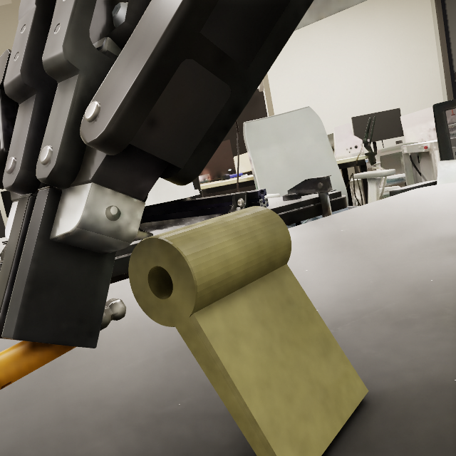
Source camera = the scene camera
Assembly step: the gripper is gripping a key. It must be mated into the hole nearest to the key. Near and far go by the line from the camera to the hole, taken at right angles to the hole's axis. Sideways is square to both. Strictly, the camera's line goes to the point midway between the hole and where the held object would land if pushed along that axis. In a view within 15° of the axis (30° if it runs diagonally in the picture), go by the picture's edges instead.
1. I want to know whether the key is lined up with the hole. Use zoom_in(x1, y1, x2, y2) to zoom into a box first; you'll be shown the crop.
zoom_in(110, 240, 210, 340)
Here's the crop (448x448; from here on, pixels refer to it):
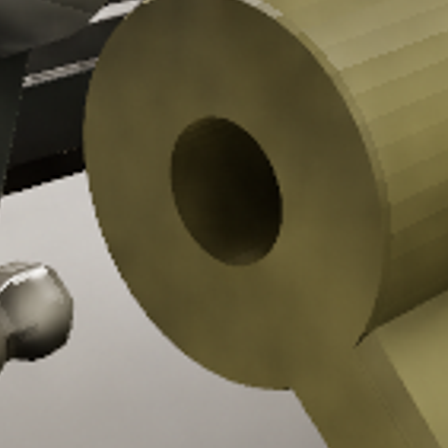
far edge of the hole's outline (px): [178, 212]
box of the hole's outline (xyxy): [170, 116, 282, 266]
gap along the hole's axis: 16 mm
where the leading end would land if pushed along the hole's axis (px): [227, 220]
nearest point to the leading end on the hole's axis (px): [48, 265]
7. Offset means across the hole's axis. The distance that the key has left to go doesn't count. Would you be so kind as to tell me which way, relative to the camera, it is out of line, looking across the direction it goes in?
Away from the camera
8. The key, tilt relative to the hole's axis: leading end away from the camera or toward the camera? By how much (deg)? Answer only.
6° toward
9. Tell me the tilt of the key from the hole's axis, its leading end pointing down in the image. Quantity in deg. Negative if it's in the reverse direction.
-4
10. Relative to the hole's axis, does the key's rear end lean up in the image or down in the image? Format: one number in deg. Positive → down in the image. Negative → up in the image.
4
